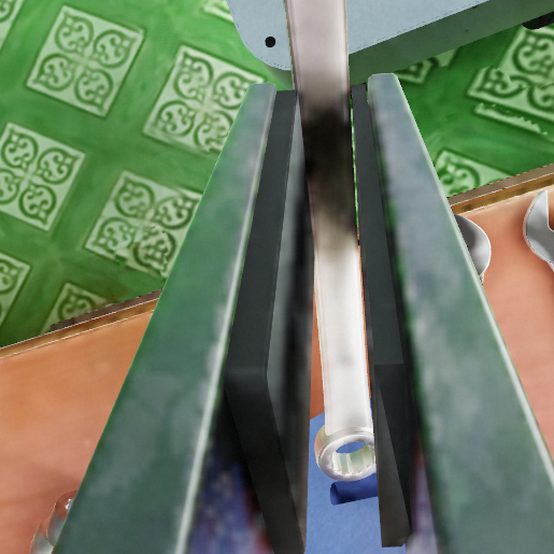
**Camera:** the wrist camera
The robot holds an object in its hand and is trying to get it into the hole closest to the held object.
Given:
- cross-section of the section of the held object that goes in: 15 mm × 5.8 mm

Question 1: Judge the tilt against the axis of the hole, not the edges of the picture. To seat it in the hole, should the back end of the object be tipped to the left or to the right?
left

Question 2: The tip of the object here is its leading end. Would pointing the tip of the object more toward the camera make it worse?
No

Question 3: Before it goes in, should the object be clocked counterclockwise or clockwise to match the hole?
clockwise

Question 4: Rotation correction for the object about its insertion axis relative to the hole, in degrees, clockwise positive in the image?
+9

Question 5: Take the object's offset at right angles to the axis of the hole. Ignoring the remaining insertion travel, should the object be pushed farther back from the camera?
Yes.

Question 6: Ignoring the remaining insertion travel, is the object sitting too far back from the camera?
No.

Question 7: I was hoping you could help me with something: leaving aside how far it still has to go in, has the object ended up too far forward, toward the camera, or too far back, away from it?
forward

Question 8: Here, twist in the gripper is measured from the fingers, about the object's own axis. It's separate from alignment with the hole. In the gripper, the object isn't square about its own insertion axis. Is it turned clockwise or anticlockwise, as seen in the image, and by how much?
anticlockwise, 10°
